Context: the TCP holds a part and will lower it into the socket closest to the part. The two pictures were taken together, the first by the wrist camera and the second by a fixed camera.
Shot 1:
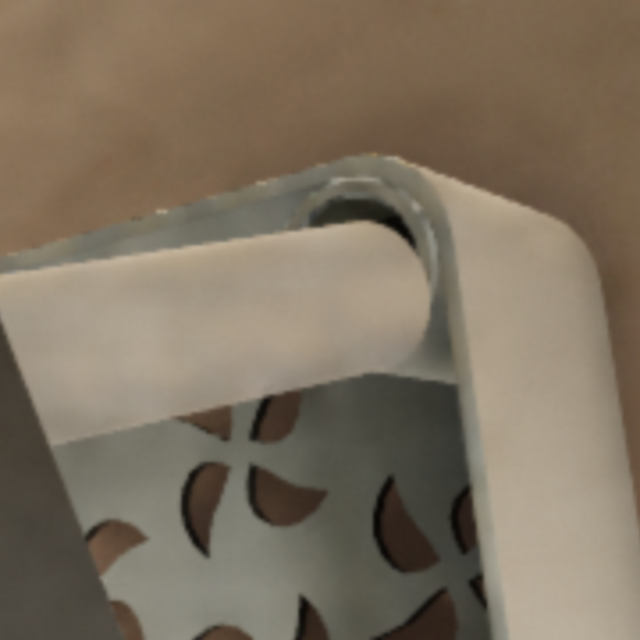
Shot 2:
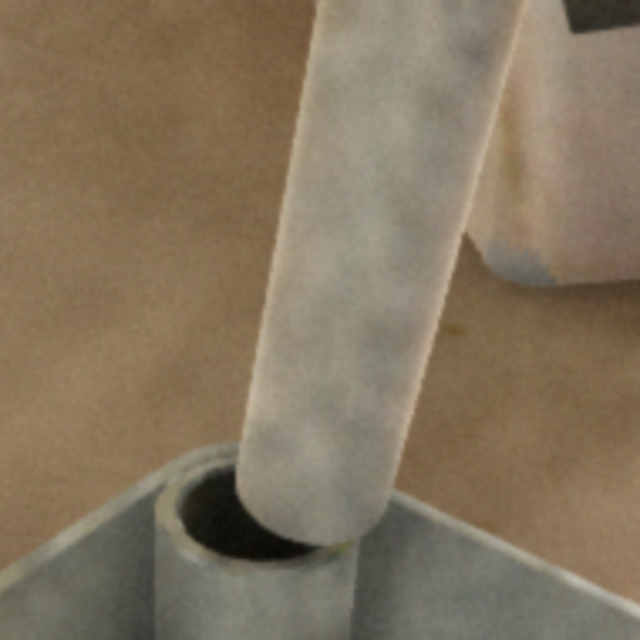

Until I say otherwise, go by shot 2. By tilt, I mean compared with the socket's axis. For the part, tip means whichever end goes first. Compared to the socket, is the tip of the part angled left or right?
Left.

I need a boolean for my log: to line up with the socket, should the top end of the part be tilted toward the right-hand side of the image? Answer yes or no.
no

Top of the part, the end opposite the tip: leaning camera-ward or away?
Camera-ward

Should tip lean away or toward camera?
toward

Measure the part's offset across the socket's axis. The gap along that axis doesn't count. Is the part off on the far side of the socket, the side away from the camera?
Yes

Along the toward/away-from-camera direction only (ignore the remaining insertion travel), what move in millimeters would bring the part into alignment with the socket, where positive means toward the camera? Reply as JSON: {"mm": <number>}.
{"mm": 0.7}

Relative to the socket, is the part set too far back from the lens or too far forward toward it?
Too far back from the lens, 0.7 mm.

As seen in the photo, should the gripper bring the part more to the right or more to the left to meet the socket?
It should bring it more to the left.

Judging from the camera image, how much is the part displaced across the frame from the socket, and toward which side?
4.1 mm toward the right

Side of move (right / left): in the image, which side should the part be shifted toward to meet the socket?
Left
